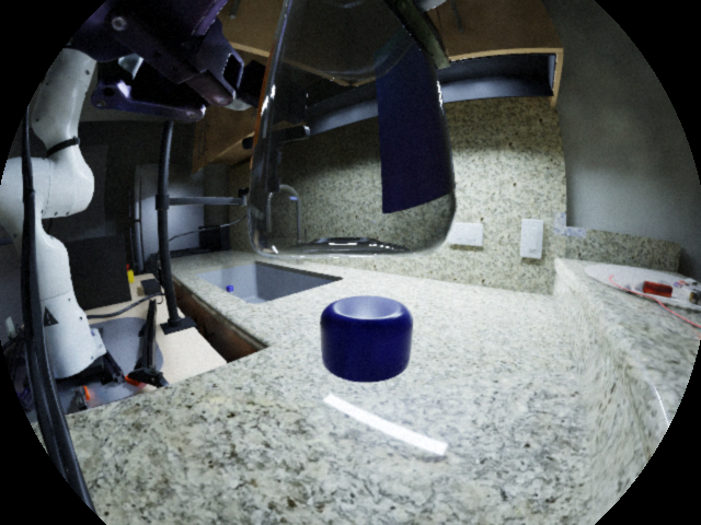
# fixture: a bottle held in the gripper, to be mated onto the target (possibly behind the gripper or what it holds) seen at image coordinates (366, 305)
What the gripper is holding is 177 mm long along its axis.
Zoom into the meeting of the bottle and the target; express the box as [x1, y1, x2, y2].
[160, 0, 570, 410]
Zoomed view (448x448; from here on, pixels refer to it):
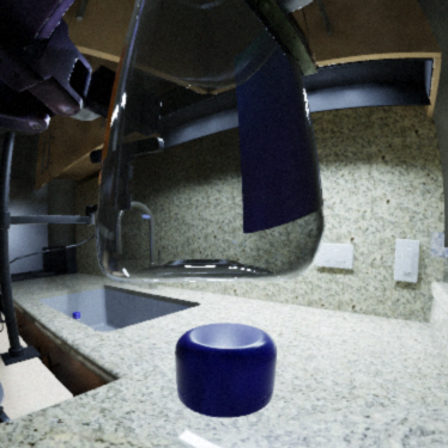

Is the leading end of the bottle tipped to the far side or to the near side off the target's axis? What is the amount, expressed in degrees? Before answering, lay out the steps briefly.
If it were straight, the bottle would be seen about 81° from end-on
It's seen about 90° from end-on
Its back end leans 90 - 81 = 9° to the far side, so its leading end points to the near side
So: 9° to the near side

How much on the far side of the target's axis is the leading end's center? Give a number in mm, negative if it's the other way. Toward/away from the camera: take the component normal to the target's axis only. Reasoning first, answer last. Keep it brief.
Leading end at (202, 281), target at (226, 333)
Gap along the axis ≈ 15.2 mm
Pushed straight on, it lands at (202, 330)
Its miss has a component of 3.1 px to the far side
Scale that way ≈ 1.12 px/mm
Offset = 3.1 / 1.12 = 2.8 mm
So: +2.8

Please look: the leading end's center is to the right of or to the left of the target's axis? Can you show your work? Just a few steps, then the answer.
Leading end at (202, 281), target at (226, 333)
Gap along the axis ≈ 15.2 mm
Pushed straight on, it lands at (202, 330)
Its miss has a component of 23.3 px left
Scale that way ≈ 3.33 px/mm
Offset = 23.3 / 3.33 = 7.0 mm
So: Left
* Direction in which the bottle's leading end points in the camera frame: [0.01, 1.00, 0.01]
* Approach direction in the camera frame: [0.01, 0.98, 0.18]
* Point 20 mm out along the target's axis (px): (226, 266)
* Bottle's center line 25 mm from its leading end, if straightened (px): (201, 196)
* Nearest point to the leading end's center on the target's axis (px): (226, 283)
